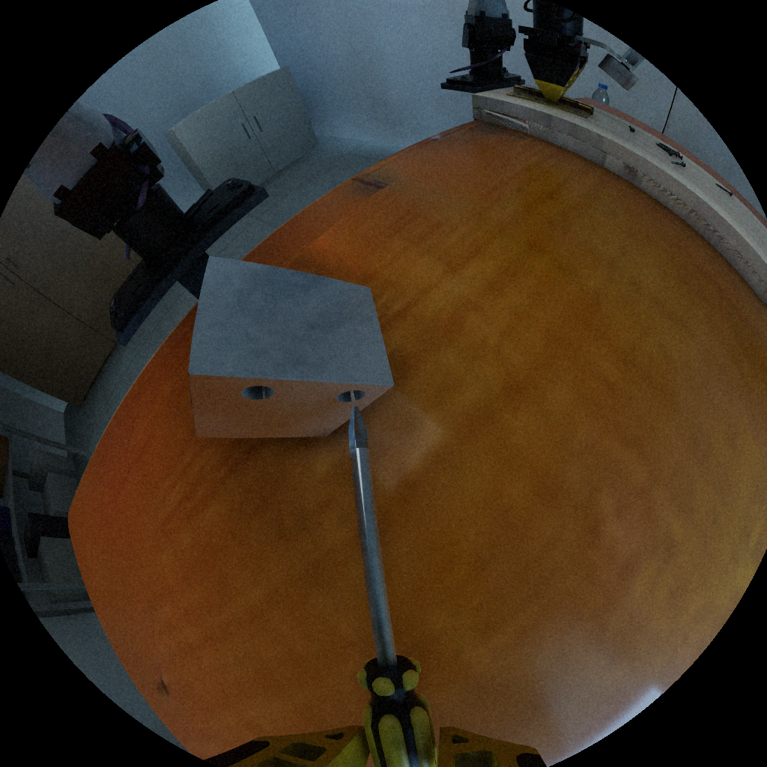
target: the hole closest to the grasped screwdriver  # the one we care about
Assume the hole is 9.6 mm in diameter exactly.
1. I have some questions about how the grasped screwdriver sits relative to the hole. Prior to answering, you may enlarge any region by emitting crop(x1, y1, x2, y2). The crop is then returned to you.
crop(280, 320, 450, 490)
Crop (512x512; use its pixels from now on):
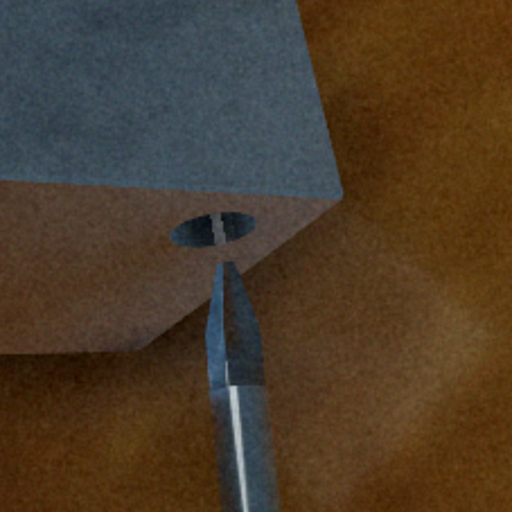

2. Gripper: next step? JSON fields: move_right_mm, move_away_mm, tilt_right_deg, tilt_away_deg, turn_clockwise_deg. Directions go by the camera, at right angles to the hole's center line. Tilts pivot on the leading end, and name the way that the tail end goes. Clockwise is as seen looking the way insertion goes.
{"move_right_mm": -0.7, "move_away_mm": 5.3, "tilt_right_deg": 5, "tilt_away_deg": 0, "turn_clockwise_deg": 0}

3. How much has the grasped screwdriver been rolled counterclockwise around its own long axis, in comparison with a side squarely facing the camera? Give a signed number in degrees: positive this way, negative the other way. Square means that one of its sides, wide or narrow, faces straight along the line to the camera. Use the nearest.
-29
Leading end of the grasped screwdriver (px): (225, 263)
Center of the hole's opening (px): (213, 230)
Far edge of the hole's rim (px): (216, 245)
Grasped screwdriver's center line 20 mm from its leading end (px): (245, 463)
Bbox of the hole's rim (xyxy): [169, 212, 257, 247]
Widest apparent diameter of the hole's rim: 89 px
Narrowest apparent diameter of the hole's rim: 32 px
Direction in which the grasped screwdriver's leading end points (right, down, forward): [-0.12, -0.92, 0.38]
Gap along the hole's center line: 5.7 mm
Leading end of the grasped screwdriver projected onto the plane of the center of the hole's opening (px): (216, 211)
